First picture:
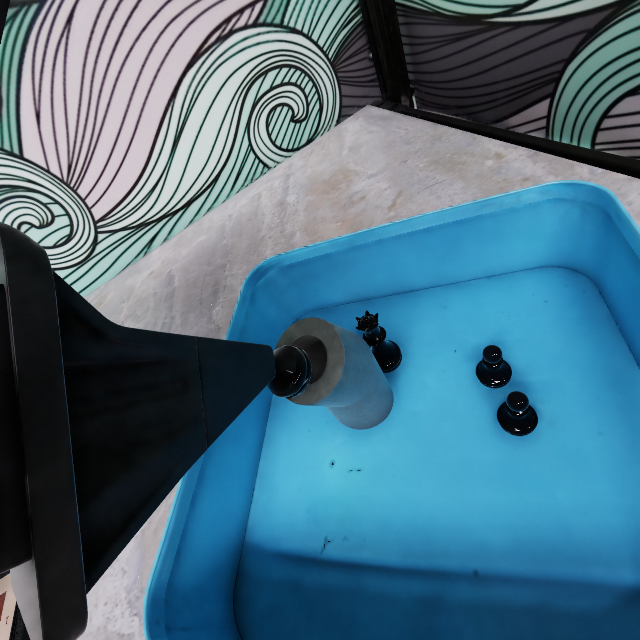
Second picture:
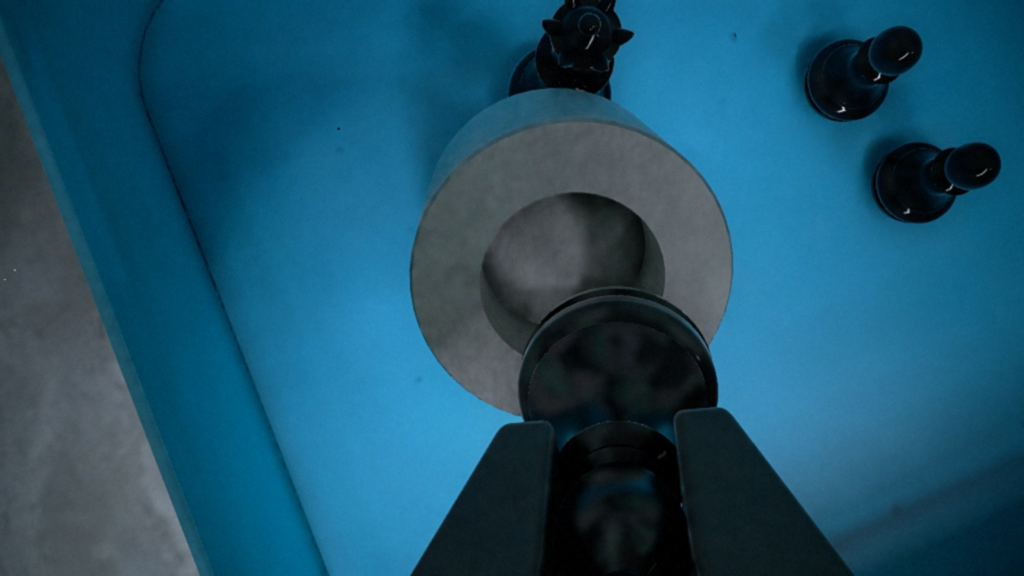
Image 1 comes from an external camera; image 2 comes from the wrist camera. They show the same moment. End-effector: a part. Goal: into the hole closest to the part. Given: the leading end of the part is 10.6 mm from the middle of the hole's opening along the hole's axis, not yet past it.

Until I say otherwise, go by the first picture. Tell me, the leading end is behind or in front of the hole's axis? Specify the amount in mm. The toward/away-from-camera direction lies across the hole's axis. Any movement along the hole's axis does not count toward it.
3 mm in front

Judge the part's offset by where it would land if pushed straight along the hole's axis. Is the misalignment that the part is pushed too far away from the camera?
No

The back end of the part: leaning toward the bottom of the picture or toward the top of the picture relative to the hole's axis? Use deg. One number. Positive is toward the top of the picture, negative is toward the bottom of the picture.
1

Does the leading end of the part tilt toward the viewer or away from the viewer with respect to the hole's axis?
Toward

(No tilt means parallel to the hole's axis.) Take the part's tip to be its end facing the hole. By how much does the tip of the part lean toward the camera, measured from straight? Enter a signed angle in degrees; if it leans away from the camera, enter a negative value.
8°

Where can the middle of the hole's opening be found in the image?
[305, 359]

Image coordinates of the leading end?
[293, 372]

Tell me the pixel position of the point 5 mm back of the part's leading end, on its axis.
[284, 370]

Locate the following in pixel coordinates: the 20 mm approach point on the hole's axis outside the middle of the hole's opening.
[274, 352]

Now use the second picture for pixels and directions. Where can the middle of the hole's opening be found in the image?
[572, 283]

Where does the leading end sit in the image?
[615, 370]

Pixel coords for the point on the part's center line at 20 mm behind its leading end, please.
[619, 480]

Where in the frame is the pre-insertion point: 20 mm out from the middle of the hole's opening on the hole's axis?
[595, 360]

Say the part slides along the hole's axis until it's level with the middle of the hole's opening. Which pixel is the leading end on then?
[601, 329]

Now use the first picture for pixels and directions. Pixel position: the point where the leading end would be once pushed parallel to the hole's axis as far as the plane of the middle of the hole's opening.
[309, 375]
